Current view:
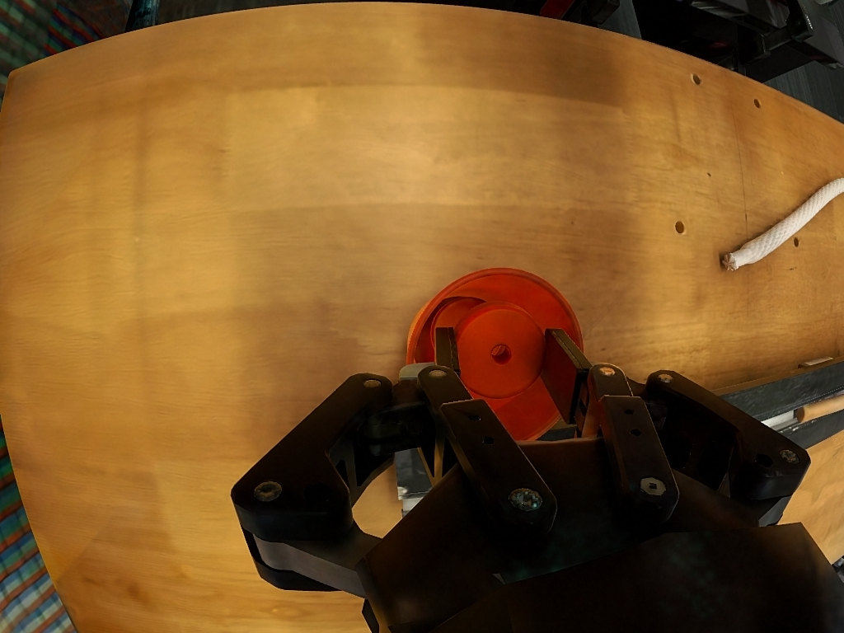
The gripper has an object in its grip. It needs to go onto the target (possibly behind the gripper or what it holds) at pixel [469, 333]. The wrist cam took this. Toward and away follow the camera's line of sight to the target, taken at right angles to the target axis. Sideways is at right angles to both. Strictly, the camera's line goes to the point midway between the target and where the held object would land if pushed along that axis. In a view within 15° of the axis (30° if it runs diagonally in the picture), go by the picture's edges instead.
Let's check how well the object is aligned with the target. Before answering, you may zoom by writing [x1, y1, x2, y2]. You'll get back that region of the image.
[410, 270, 580, 440]
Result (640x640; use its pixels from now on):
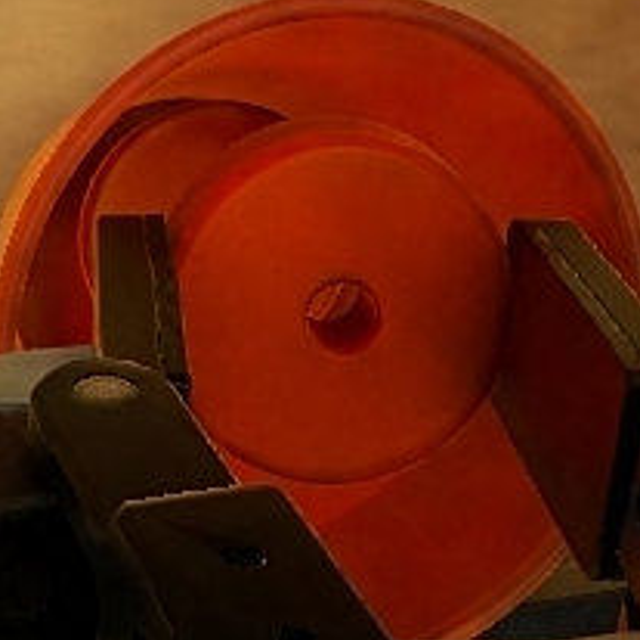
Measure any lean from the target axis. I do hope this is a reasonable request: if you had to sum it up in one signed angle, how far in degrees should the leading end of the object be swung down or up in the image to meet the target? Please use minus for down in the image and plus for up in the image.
-8°
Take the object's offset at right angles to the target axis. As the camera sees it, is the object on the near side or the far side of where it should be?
the far side
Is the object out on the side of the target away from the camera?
Yes
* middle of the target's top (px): (223, 236)
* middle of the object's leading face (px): (324, 288)
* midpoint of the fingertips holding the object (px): (329, 301)
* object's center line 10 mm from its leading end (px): (341, 312)
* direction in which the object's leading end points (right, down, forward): [-0.01, -0.18, 0.98]
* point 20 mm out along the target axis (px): (261, 255)
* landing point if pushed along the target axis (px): (228, 240)
